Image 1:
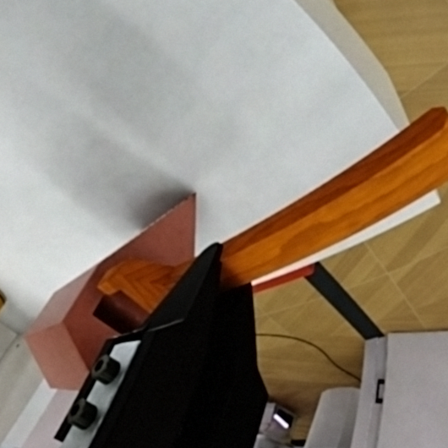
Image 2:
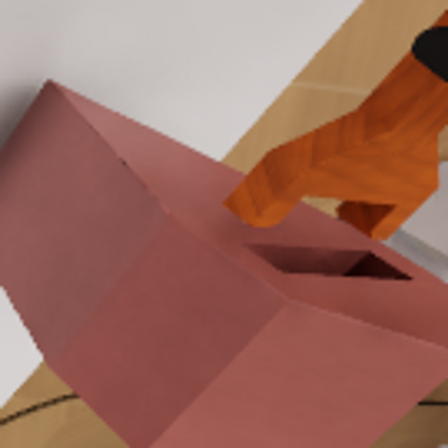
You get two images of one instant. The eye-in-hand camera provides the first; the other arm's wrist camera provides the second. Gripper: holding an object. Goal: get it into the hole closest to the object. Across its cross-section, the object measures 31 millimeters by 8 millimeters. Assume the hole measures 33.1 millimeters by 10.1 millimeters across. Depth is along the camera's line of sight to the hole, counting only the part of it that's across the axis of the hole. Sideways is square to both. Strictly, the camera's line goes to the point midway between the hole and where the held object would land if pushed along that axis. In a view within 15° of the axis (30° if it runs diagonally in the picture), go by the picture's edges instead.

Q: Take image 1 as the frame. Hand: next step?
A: Turn the object 4 deg counterclockwise, as seen from its tail end. Move the object 8.1 mm down in the image and 1.0 mm away from the camera. Then slide it straight in.
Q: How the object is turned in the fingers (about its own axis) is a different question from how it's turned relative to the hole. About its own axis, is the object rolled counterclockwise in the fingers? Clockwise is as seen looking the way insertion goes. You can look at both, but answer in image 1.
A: No
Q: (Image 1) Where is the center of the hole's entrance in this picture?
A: [133, 327]
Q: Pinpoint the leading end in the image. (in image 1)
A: [134, 304]
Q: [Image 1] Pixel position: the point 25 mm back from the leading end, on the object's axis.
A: [174, 288]
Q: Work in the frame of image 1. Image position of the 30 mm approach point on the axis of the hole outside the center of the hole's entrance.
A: [181, 312]
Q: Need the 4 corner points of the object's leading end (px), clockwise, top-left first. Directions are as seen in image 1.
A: [107, 270], [169, 320], [160, 337], [96, 286]
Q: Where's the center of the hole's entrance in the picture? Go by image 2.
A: [326, 261]
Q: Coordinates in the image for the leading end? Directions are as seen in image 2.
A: [301, 222]
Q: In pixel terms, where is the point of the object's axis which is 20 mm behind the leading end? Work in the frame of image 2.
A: [365, 154]
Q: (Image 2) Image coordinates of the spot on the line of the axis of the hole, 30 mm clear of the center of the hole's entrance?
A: [424, 159]
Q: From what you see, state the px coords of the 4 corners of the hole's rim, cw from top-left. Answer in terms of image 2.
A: [239, 242], [369, 250], [417, 281], [282, 272]
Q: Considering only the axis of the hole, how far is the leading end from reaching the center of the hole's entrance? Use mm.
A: 7.5 mm
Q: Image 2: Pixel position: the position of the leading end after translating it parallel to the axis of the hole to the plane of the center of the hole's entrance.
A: [279, 246]
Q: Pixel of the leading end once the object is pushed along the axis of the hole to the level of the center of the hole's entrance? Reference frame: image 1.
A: [124, 308]
